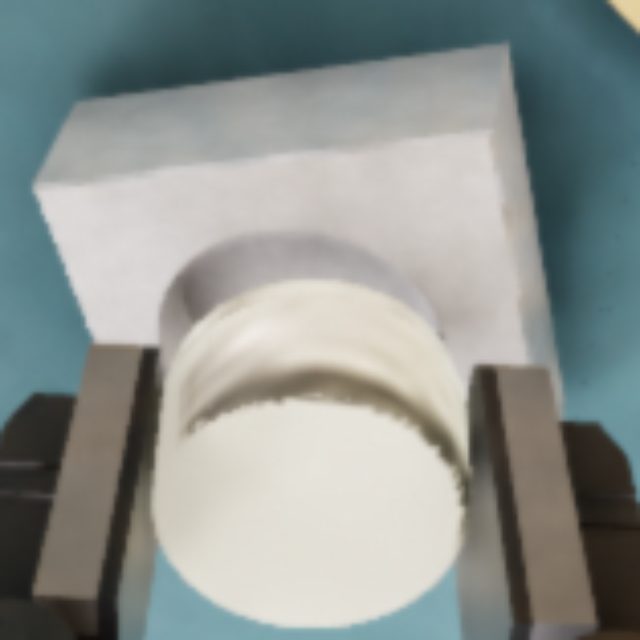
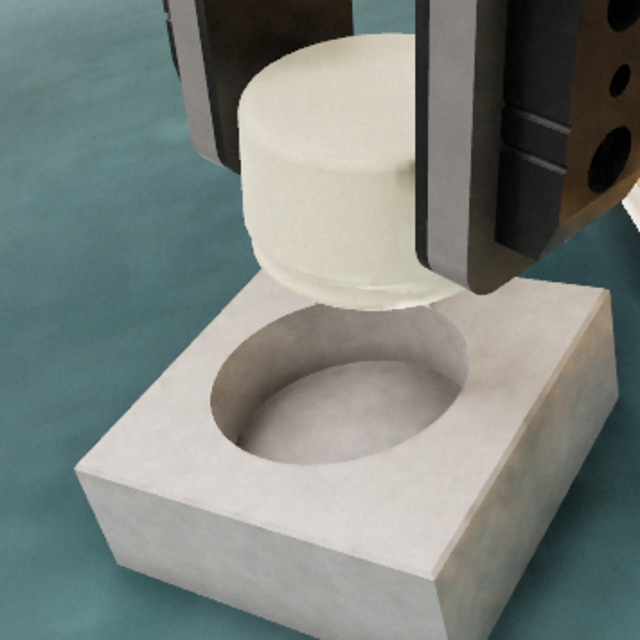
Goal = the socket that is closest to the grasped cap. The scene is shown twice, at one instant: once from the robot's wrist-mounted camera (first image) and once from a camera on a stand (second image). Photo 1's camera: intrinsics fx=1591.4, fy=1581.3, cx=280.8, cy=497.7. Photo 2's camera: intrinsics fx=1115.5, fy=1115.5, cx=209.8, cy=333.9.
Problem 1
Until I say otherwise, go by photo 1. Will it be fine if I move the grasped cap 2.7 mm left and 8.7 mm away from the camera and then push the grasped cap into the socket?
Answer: Not yet. Swing the grasped cap's rear end 8° left and 5° away from the camera, pivoting on its leading end. Then make that move, and guide it straight in.
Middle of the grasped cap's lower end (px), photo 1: [312, 400]
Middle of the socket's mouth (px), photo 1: [299, 351]
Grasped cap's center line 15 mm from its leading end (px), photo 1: [311, 494]
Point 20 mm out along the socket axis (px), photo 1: [267, 468]
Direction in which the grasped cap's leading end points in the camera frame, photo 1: [0.02, -0.65, 0.76]
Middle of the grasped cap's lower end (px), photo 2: [378, 233]
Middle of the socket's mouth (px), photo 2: [336, 373]
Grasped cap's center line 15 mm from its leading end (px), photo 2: [375, 121]
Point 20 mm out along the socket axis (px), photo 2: [302, 242]
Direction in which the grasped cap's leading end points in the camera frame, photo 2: [0.12, 0.77, 0.63]
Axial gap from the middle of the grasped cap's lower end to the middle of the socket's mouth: 17.5 mm
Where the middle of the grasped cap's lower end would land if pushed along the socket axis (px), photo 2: [403, 349]
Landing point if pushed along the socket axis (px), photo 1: [338, 299]
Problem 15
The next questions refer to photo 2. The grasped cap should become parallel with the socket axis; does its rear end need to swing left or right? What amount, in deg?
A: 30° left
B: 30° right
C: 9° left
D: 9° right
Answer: C
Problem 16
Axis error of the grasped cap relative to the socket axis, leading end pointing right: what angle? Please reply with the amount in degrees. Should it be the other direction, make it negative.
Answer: -9
